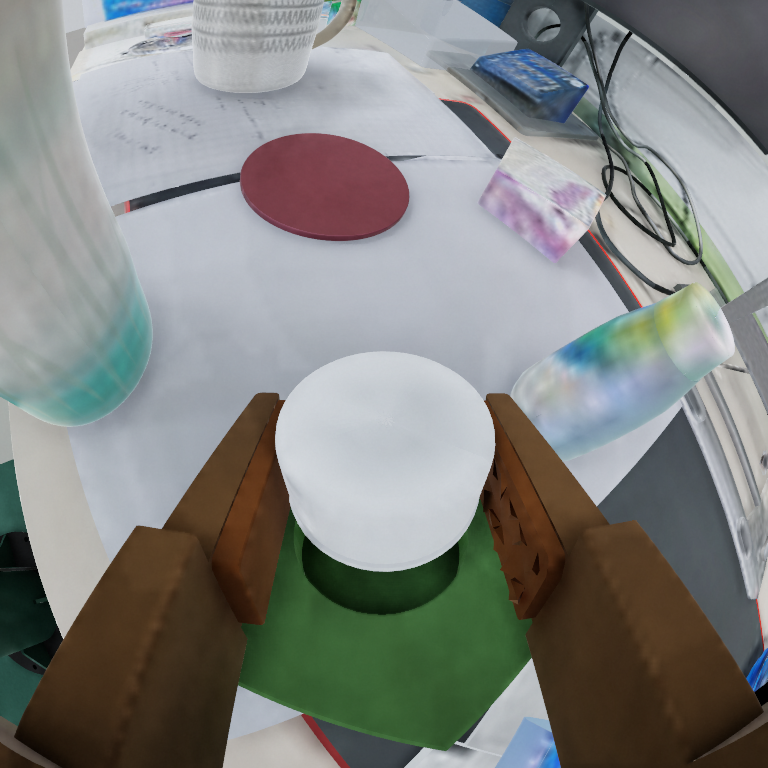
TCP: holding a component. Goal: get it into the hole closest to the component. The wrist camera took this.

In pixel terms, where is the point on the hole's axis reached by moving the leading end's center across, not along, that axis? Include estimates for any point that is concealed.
(381, 485)

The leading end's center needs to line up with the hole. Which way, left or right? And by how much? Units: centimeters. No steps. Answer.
Left, 0.05 cm

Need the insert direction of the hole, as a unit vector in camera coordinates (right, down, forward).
[-0.01, 0.75, 0.66]

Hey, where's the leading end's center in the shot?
(383, 482)

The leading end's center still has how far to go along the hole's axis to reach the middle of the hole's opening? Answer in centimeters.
1.63 cm

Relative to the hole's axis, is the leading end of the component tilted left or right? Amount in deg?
0°

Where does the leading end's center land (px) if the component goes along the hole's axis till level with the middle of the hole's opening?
(383, 528)

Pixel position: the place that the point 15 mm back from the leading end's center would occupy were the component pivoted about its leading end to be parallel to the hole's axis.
(384, 419)

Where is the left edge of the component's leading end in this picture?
(290, 479)

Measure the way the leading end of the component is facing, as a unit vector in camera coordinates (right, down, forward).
[-0.02, 0.71, 0.70]

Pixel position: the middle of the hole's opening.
(380, 530)

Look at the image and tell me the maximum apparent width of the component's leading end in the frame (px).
188 px

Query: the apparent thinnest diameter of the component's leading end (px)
160 px

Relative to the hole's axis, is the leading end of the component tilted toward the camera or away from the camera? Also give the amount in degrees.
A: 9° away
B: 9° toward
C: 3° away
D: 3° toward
C

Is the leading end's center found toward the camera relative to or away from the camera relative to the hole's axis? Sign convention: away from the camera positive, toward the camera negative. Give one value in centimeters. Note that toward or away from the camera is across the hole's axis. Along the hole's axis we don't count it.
0.06

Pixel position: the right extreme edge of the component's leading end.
(476, 482)

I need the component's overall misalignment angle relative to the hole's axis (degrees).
3°
